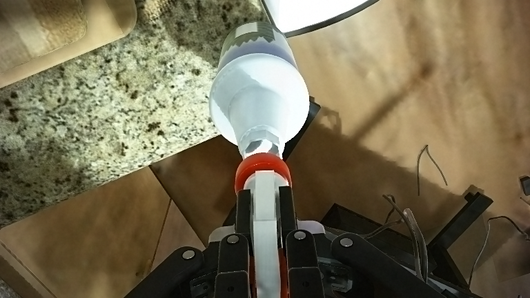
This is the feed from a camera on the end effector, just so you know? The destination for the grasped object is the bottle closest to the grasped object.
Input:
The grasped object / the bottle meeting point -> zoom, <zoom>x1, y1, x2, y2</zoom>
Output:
<zoom>130, 88, 340, 298</zoom>
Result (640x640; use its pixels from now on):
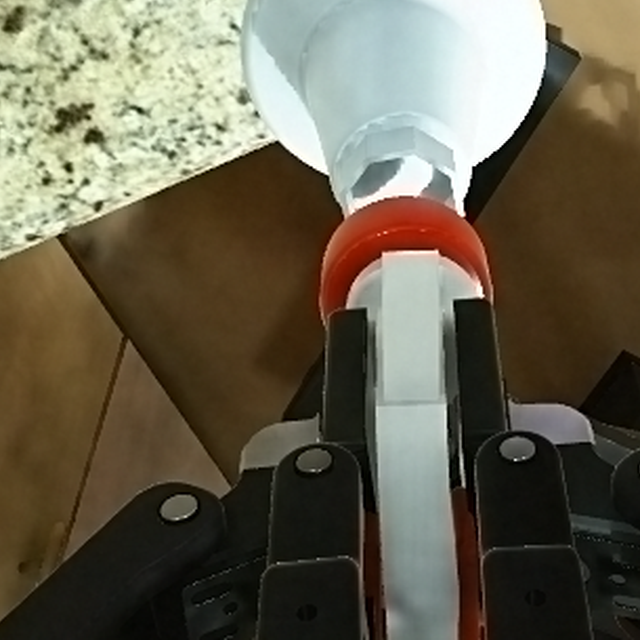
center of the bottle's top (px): [401, 205]
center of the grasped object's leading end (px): [404, 272]
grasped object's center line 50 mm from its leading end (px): [411, 399]
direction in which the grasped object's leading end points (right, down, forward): [-0.03, -0.35, 0.94]
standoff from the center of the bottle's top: 23.7 mm
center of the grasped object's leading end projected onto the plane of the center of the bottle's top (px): [401, 214]
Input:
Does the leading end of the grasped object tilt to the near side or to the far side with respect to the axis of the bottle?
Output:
far side
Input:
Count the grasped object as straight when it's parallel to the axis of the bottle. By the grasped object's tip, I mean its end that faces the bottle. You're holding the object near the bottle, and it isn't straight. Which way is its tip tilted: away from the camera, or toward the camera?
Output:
away
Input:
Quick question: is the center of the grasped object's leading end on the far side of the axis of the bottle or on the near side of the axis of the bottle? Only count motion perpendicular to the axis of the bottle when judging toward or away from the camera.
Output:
far side
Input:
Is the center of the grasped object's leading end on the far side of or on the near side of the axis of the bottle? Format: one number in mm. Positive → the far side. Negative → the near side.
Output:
+2.2
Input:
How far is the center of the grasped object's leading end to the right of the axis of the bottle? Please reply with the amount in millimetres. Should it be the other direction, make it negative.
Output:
-0.1
